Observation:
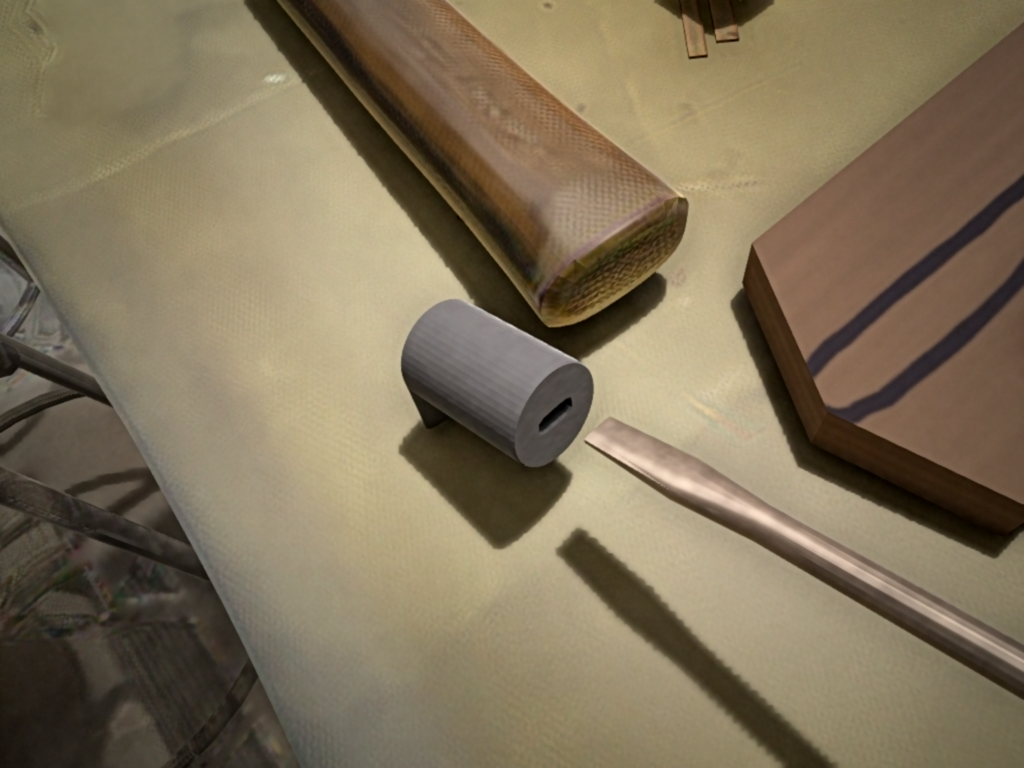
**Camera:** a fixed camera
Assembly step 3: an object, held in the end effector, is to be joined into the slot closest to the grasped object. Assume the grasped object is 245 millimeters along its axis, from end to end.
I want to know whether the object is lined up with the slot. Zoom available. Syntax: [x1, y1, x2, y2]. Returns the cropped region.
[520, 320, 780, 580]
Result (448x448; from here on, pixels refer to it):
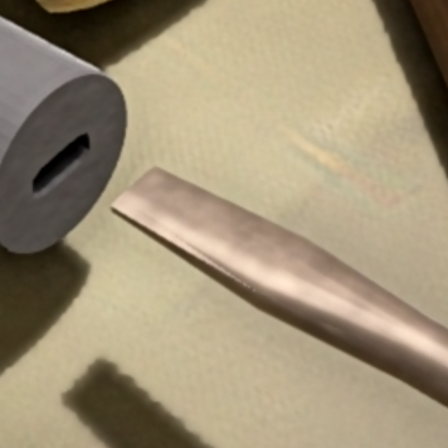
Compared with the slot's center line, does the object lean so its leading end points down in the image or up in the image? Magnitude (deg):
1 deg down
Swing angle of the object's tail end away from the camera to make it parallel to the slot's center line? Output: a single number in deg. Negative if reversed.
+1
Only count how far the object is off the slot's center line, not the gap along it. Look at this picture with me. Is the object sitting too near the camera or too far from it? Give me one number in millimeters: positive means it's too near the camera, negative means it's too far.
+1.2 mm
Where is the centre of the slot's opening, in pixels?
[61, 165]
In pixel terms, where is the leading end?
[133, 188]
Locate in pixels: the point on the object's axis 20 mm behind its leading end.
[301, 284]
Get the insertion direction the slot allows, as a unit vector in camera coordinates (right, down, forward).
[-0.70, -0.41, 0.58]
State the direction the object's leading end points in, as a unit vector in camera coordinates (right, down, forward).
[-0.70, -0.40, 0.59]
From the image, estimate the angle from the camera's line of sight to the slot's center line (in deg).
58
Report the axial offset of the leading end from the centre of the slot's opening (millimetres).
9.4
